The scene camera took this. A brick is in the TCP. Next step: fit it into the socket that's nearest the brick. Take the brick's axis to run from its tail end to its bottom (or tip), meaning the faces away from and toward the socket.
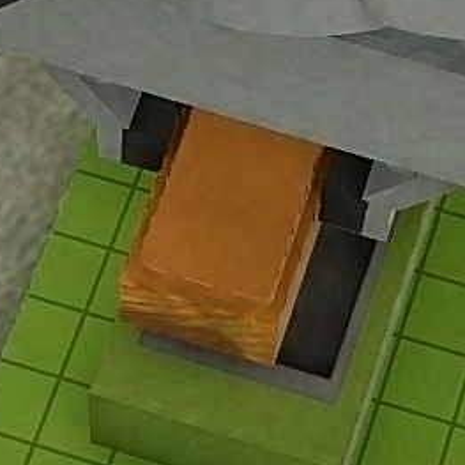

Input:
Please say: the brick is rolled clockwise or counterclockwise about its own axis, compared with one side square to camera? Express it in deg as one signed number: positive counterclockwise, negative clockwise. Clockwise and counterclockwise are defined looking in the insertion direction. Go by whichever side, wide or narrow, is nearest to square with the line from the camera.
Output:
-14
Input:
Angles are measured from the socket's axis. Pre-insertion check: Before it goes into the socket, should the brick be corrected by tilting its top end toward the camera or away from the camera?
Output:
Its top end should be tilted 2° away from the camera.
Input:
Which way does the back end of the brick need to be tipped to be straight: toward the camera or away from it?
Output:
The back end needs to be tipped away from the camera.
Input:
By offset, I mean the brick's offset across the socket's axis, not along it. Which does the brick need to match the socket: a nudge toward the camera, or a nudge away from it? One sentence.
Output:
It needs a nudge away from the camera.
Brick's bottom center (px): (244, 206)
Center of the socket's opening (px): (294, 210)
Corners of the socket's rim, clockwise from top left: (261, 52), (424, 100), (330, 380), (157, 327)
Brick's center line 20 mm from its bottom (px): (247, 161)
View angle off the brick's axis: 26 degrees
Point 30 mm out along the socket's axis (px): (302, 138)
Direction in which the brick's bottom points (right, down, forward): [-0.02, 0.43, 0.90]
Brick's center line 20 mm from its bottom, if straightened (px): (247, 158)
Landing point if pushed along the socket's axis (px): (243, 224)
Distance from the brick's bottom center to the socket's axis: 11 mm
